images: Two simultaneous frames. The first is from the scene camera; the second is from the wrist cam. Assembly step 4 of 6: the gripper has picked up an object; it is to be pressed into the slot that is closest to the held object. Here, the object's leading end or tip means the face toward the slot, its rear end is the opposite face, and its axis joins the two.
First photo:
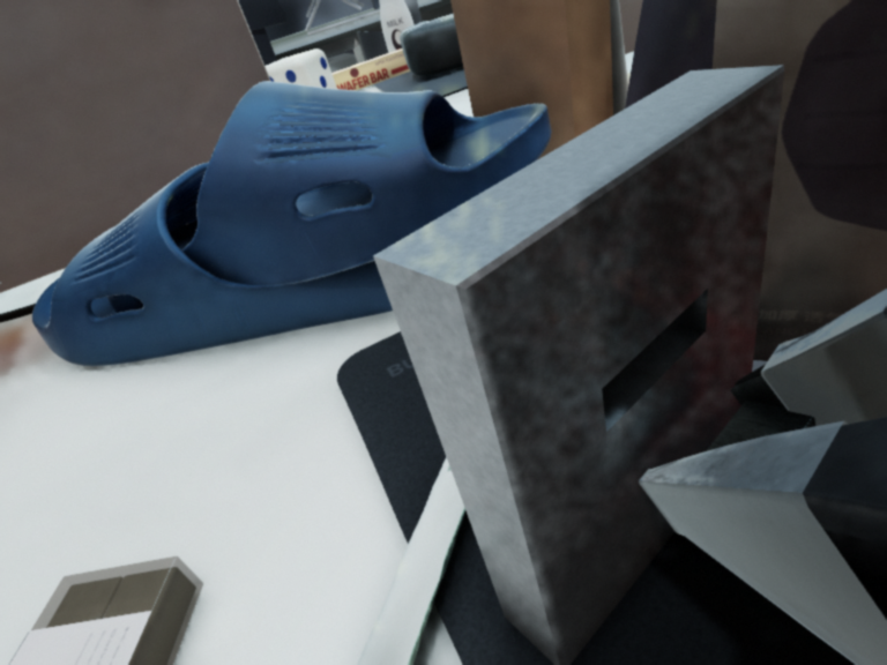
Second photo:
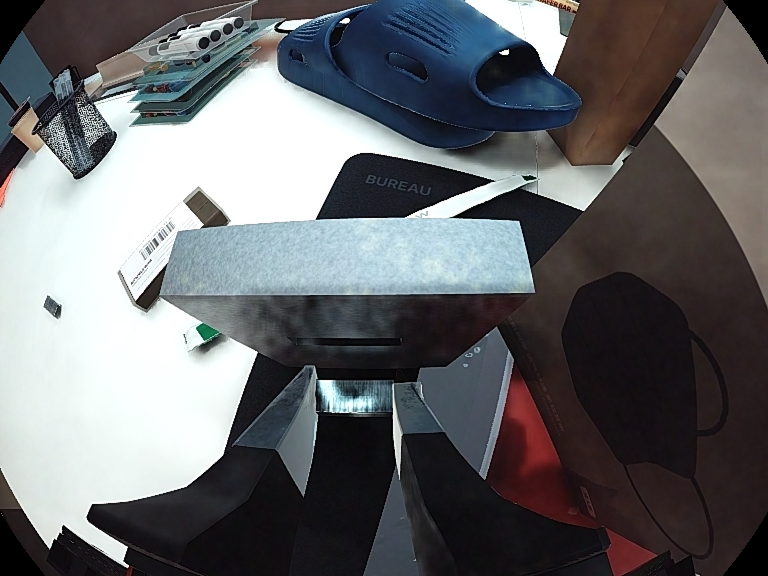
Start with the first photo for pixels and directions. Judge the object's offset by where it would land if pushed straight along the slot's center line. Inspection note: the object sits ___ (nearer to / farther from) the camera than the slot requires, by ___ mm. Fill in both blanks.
Farther from, 16 mm
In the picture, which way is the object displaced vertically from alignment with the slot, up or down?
Down
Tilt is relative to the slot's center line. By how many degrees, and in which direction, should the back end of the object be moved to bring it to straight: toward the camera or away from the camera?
9°, away from the camera
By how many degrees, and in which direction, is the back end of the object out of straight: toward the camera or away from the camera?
9°, toward the camera
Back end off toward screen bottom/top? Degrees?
Toward screen top, 9°
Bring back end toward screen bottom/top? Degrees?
Toward screen bottom, 9°
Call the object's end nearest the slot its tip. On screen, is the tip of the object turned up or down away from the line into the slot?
down
